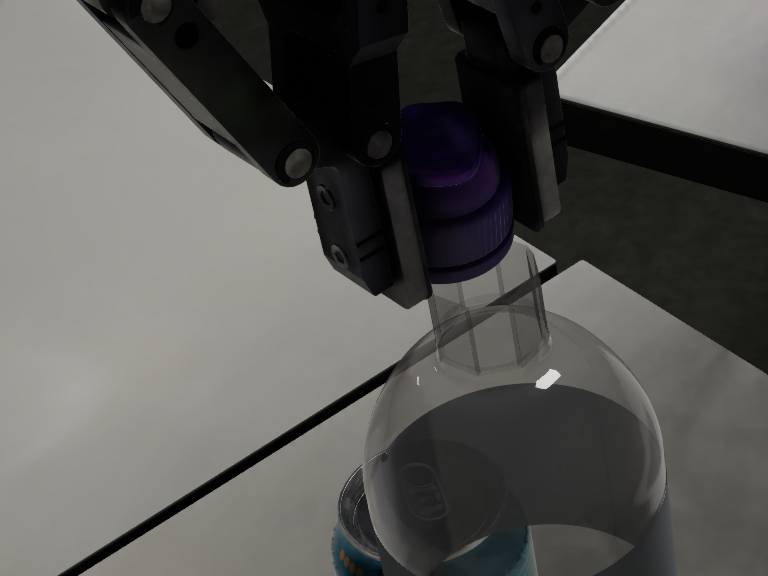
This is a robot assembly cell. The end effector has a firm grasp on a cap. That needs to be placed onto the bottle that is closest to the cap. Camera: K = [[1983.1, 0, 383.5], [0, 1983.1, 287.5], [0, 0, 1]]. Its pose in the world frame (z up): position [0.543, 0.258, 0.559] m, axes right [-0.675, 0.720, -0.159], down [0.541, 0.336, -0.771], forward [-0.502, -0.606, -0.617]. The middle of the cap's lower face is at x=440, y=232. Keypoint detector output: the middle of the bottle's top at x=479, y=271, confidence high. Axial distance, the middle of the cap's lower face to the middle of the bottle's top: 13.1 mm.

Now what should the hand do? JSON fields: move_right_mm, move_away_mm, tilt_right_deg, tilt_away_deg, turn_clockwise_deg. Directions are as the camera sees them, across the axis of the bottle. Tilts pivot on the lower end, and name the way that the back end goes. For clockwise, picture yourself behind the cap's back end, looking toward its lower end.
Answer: {"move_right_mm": 7.0, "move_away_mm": 0.6, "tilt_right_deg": -5, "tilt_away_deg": 9, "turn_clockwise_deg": 0}

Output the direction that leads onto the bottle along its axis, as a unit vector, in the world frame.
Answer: [0.00, 0.00, -1.00]

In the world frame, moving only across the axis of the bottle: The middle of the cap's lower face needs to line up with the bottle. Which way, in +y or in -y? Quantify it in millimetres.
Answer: +y, 4 mm

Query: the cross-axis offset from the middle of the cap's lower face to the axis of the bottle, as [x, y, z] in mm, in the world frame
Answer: [-5.6, 4.3, 0.0]

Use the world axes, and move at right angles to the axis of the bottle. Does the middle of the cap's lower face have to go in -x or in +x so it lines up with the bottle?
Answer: -x

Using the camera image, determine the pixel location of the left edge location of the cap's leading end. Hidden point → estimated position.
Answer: x=366, y=239

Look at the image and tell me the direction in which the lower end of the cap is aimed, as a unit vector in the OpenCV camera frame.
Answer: [0.05, 0.68, 0.73]

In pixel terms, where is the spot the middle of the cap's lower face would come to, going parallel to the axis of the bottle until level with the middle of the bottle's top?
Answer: x=448, y=278

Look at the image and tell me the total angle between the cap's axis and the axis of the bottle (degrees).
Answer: 10.2°
